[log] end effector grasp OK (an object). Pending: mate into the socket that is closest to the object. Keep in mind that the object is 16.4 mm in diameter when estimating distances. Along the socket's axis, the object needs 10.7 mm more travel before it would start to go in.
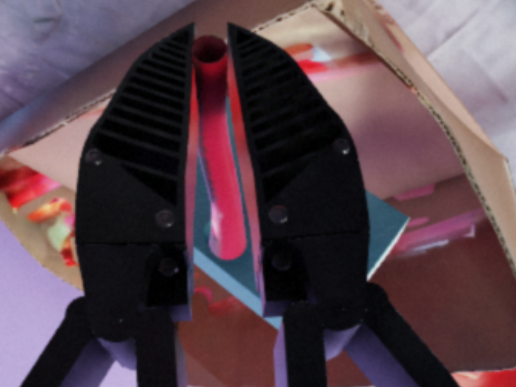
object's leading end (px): (227, 243)
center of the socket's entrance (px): (223, 233)
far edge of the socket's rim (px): (220, 215)
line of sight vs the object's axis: 20.8°
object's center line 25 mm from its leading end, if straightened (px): (224, 221)
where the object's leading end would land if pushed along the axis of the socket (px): (229, 251)
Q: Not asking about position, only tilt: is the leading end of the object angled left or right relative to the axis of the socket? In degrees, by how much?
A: left, 0.4°
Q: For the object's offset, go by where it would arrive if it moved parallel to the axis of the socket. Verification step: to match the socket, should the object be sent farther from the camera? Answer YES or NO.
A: YES
